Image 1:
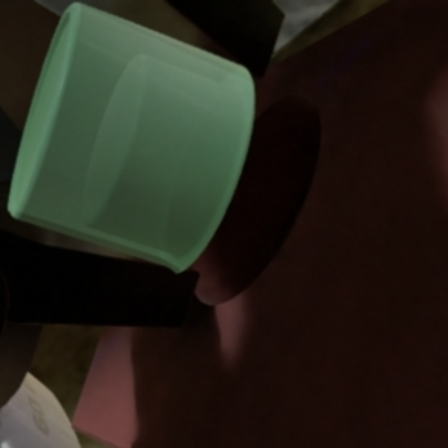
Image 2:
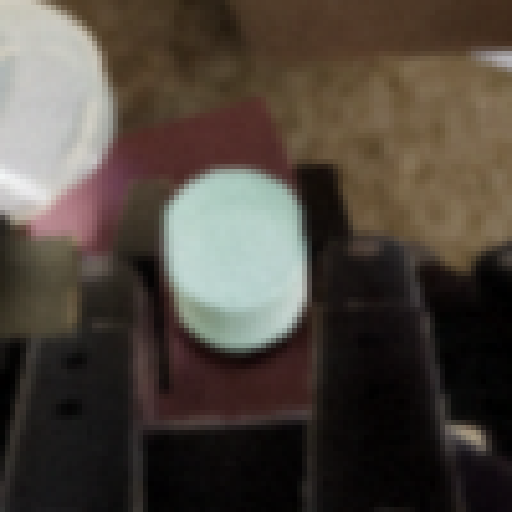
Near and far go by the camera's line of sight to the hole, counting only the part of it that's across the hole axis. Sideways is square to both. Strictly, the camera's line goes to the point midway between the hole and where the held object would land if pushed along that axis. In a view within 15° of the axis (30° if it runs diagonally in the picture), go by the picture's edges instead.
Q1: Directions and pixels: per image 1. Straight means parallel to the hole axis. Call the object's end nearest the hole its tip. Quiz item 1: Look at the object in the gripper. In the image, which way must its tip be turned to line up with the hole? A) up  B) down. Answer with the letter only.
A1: B
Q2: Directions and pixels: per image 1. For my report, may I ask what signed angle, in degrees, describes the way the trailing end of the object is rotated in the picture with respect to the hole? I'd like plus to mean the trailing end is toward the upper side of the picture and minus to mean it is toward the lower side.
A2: -5°
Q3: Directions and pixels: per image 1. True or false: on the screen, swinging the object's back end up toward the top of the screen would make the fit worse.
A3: False
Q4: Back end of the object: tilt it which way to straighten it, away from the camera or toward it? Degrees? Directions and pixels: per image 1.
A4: Toward the camera, 3°
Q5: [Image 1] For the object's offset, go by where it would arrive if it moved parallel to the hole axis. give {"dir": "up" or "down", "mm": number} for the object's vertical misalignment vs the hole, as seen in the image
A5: {"dir": "up", "mm": 0.6}
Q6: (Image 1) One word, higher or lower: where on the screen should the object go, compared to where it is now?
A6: lower
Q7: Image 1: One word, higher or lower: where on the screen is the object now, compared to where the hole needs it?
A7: higher
